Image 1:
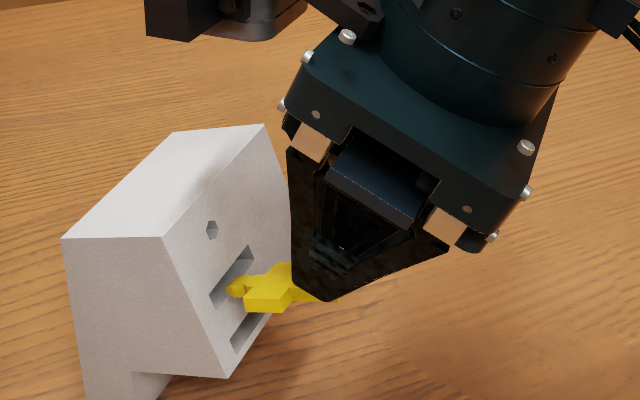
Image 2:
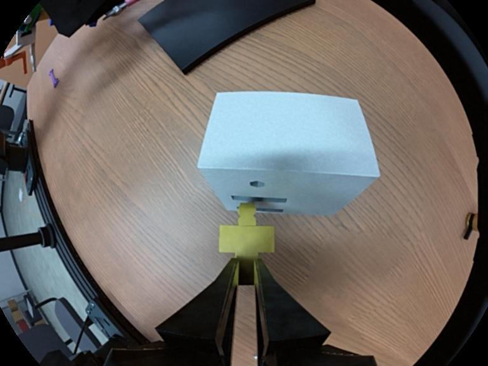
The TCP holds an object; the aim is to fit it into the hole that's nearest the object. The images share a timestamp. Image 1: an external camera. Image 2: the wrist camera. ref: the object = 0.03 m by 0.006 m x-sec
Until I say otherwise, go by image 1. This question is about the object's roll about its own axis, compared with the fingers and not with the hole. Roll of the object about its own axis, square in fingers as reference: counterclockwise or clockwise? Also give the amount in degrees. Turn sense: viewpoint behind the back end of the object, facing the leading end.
clockwise, 7 degrees
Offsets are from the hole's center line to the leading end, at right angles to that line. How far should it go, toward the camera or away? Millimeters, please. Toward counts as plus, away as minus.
-5.7 mm
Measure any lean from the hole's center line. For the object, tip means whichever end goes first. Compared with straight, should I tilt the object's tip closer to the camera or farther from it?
Farther from the camera.
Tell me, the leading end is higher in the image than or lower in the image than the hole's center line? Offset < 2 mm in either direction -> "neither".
lower
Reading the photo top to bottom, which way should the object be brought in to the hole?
Toward the top
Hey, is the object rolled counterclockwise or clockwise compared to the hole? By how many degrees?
clockwise, 12 degrees
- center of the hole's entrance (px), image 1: [232, 276]
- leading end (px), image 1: [230, 285]
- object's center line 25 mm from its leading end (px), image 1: [290, 286]
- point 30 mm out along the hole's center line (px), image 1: [299, 277]
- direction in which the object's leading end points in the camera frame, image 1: [-0.92, 0.02, 0.40]
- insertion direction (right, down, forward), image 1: [-0.87, 0.04, 0.49]
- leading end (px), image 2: [246, 203]
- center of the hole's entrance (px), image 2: [258, 199]
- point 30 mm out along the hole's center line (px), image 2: [254, 251]
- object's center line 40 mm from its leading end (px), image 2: [246, 274]
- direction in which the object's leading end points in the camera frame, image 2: [0.01, -0.94, 0.34]
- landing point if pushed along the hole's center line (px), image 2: [247, 198]
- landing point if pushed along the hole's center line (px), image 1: [223, 285]
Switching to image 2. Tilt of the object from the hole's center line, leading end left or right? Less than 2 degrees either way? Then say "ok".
left
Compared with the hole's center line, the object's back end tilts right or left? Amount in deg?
right, 5 degrees
